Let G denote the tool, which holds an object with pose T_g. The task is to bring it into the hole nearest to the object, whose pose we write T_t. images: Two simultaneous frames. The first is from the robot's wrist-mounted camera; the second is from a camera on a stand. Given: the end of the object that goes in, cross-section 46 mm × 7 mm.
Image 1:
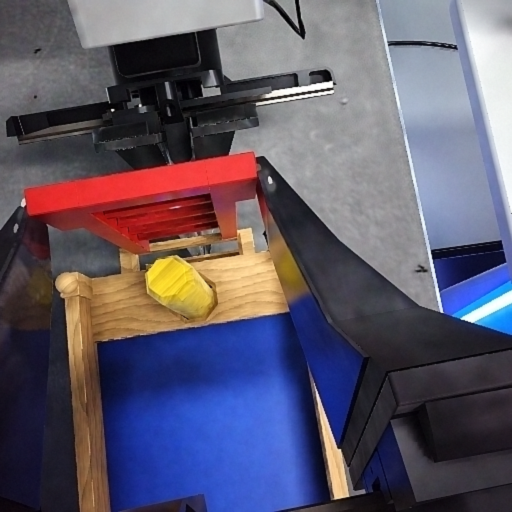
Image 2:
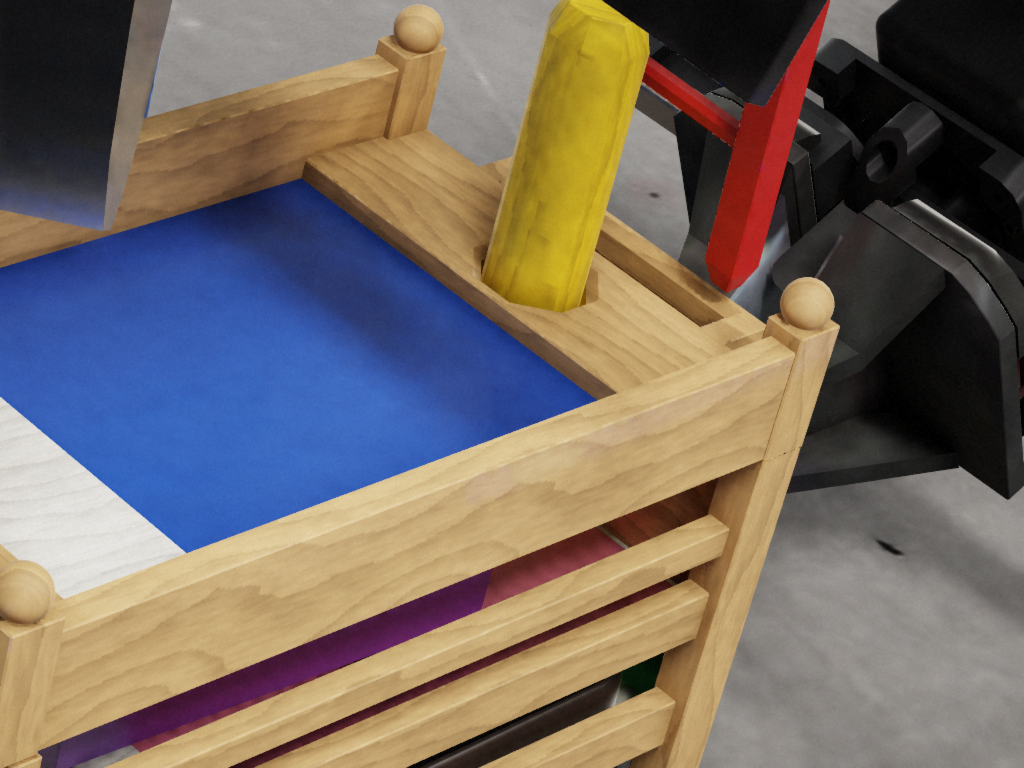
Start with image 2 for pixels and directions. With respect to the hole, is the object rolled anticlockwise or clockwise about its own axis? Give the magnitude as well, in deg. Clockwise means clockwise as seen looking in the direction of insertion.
anticlockwise, 1°
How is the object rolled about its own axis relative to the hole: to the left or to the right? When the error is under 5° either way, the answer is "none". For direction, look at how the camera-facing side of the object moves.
none
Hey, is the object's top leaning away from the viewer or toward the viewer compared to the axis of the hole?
toward
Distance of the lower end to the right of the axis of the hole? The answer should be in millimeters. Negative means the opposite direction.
3.8
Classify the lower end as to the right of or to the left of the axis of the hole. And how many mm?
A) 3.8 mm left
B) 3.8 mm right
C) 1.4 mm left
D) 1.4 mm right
B
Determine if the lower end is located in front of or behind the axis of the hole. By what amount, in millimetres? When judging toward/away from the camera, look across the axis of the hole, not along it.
behind, 3.4 mm
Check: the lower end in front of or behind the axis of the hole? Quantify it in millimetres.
behind, 3.4 mm
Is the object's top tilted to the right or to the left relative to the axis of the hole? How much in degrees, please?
left, 2°
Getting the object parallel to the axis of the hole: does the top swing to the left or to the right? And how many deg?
right, 2°
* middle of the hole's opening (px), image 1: [186, 252]
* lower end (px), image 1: [186, 239]
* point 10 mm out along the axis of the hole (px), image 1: [182, 247]
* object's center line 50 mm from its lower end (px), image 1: [170, 219]
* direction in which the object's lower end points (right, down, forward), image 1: [-0.03, 0.11, 0.99]
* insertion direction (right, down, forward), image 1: [0.03, 0.21, 0.98]
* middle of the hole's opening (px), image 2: [617, 246]
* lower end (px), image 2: [646, 225]
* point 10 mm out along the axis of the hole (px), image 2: [631, 198]
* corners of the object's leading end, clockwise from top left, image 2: [550, 164], [569, 156], [744, 287], [726, 296]
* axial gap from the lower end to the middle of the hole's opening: 3.7 mm
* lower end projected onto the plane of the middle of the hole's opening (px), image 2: [641, 242]
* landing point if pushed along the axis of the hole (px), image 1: [187, 241]
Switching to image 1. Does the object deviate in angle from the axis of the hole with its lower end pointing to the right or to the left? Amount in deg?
left, 4°
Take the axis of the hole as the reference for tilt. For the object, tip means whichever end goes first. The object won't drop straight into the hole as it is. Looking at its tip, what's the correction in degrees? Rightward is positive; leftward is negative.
+4°
